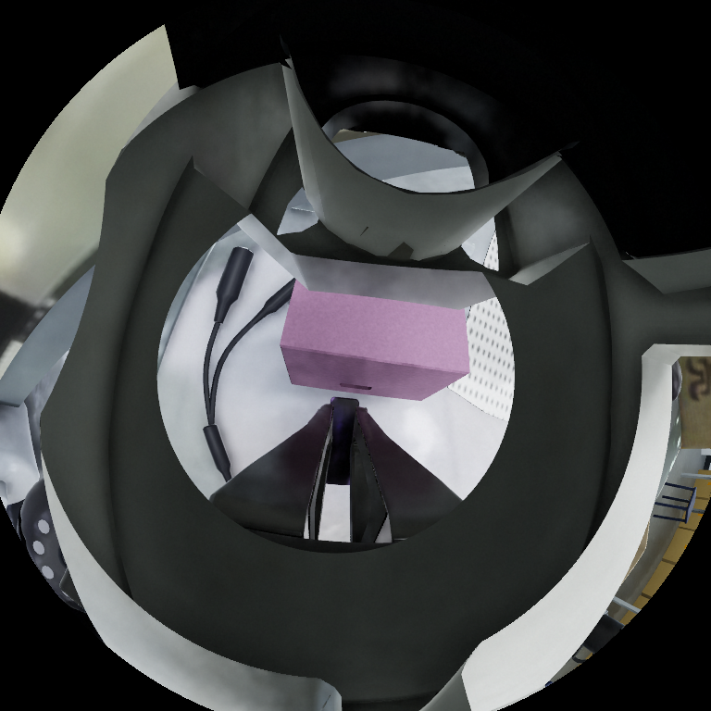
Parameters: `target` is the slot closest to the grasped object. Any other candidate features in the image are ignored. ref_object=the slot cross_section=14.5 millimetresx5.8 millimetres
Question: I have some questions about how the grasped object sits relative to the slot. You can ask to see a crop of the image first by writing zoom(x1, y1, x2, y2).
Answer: zoom(250, 320, 440, 510)
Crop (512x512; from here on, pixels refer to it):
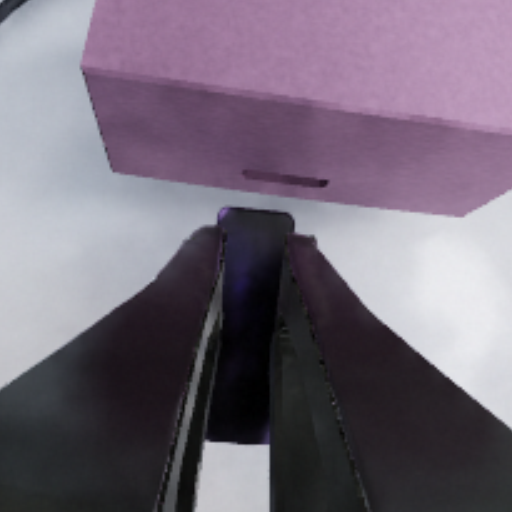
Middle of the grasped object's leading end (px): (256, 209)
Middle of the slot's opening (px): (284, 179)
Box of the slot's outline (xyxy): [239, 168, 330, 188]
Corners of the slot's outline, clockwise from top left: (243, 168), (330, 180), (323, 188), (239, 177)
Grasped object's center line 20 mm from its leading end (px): (245, 331)
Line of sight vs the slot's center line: 75 deg
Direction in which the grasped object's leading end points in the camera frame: [0.09, -0.97, 0.22]
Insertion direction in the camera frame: [0.10, -0.92, 0.38]
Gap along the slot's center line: 5.8 mm
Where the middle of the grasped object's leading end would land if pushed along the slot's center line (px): (260, 175)
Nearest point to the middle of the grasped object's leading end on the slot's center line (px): (281, 213)
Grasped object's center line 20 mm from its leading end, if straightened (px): (243, 331)
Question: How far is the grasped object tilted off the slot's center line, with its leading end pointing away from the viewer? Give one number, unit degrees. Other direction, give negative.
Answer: -9
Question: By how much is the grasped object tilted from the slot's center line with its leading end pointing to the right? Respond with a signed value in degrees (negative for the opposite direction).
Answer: -1
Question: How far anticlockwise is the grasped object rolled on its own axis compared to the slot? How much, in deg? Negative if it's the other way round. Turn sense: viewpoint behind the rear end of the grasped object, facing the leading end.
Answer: 3
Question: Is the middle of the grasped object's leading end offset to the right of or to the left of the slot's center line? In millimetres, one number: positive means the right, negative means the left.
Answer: -4.0
